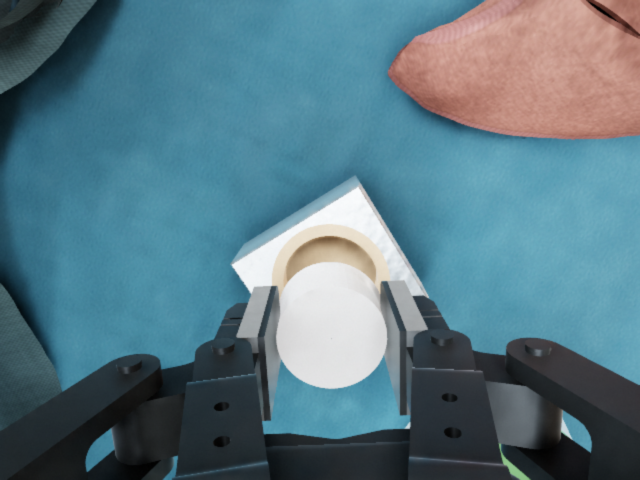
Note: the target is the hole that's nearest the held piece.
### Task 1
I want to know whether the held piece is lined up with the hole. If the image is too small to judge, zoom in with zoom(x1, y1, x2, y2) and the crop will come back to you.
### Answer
zoom(250, 180, 450, 380)
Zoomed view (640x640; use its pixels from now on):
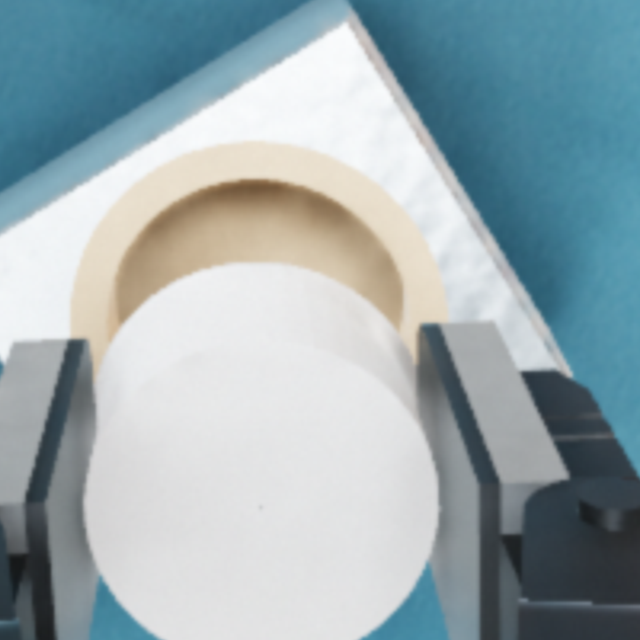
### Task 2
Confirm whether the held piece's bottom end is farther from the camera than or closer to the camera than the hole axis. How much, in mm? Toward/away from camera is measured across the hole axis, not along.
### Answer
Farther, 1.9 mm
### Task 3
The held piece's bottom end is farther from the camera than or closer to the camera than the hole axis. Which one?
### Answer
Farther
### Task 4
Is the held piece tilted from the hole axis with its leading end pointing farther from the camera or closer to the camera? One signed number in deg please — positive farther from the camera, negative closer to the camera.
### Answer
-0.3
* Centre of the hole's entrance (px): [258, 328]
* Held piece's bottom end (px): [259, 426]
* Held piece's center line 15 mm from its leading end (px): [261, 491]
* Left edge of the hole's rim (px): [104, 325]
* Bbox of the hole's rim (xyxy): [106, 178, 411, 472]
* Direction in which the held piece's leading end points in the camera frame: [0.01, -0.24, 0.97]
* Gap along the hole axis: 24.2 mm
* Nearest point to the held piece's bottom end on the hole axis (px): [256, 408]
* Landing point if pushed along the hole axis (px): [260, 345]
